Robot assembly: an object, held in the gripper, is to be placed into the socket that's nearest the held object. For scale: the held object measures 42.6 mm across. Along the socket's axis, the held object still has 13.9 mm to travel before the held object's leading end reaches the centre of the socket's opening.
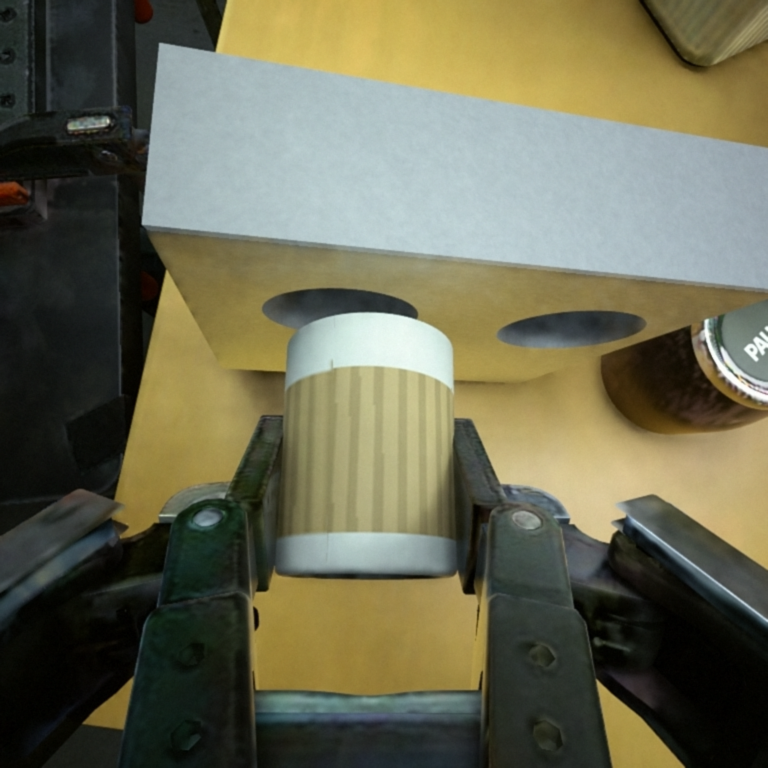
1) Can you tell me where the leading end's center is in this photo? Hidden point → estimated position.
x=370, y=355
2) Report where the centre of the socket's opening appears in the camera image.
x=341, y=315
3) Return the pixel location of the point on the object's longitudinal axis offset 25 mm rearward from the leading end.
x=368, y=448
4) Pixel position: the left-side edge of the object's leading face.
x=287, y=352
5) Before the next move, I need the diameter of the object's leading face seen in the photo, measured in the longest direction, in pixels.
165
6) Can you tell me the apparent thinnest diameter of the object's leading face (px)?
74
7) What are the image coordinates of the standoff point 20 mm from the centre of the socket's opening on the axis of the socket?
x=339, y=384
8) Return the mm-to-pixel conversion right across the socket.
3.5
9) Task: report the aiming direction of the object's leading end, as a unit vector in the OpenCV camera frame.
[0.01, -0.92, 0.39]
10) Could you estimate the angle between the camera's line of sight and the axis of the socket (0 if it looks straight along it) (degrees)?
73
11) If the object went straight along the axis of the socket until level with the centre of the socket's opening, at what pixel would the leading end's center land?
x=371, y=303
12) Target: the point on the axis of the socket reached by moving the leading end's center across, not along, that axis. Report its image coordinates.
x=339, y=362
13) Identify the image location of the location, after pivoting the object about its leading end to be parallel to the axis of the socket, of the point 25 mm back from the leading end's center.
x=368, y=451
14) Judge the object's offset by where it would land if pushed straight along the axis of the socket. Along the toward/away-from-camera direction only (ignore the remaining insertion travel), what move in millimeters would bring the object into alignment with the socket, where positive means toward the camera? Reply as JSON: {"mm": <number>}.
{"mm": -11.1}
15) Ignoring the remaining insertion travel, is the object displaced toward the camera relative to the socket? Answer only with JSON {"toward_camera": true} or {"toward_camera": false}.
{"toward_camera": true}
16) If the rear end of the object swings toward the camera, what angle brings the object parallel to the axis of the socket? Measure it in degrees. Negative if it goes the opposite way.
-14
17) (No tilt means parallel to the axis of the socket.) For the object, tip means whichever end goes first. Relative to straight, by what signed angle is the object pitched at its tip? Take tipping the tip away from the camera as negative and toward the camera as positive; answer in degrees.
-14°
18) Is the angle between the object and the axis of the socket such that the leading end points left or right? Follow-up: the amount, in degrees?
1° right
